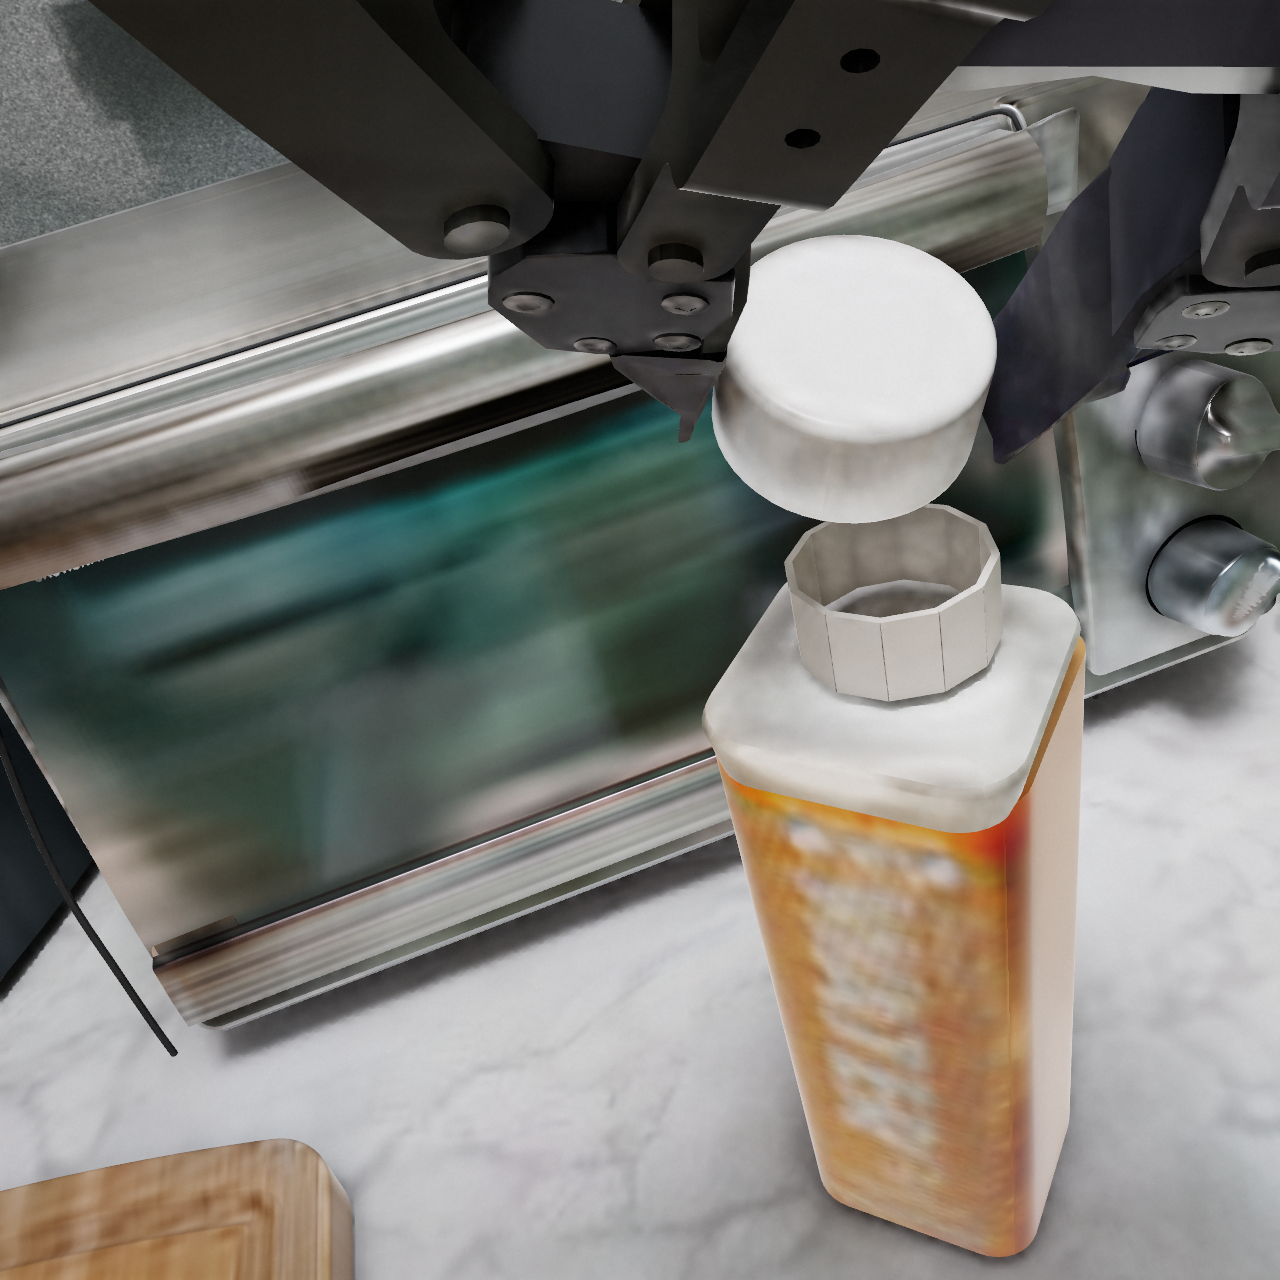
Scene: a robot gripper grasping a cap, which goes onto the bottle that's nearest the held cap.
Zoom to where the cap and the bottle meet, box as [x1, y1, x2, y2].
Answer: [600, 230, 1130, 760]
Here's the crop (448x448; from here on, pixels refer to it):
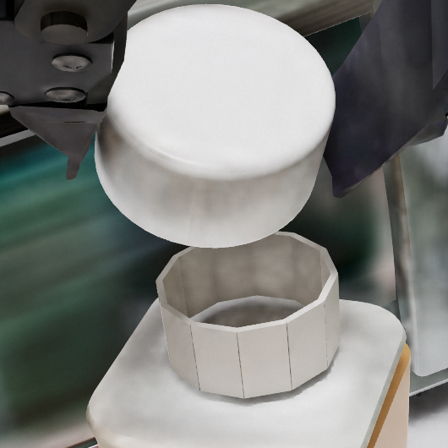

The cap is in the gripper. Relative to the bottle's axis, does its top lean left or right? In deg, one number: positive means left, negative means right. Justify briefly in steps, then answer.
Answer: Bottom at [203, 162]
20 mm back along its center line: [220, 86]
If it were straight, that would be at [191, 64]
The difference has a component of 26.3 px right
At about 5.73 px/mm, that's 26.3 / 5.73 = 4.6 mm
Its top leans asin(4.6 / 20) = 13° that way, so its bottom points left
Answer: -13

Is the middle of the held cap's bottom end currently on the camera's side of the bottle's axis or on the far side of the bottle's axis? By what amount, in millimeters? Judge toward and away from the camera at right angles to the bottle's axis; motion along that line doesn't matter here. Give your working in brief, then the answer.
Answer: Bottom at [203, 162], bottle at [244, 277]
Gap along the axis ≈ 27.4 mm
Pushed straight on, it lands at [218, 279]
Its miss has a component of 1.4 px away from the camera
Scale that way ≈ 2.73 px/mm
Offset = 1.4 / 2.73 = 0.5 mm
Answer: 0.5 mm to the far side

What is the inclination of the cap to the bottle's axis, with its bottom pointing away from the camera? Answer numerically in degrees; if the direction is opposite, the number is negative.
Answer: +22

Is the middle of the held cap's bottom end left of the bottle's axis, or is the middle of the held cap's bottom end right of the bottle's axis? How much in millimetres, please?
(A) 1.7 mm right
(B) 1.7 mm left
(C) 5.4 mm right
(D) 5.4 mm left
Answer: D

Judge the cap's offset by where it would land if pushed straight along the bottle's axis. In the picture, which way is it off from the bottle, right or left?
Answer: left
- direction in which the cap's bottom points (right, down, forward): [0.00, 0.51, 0.86]
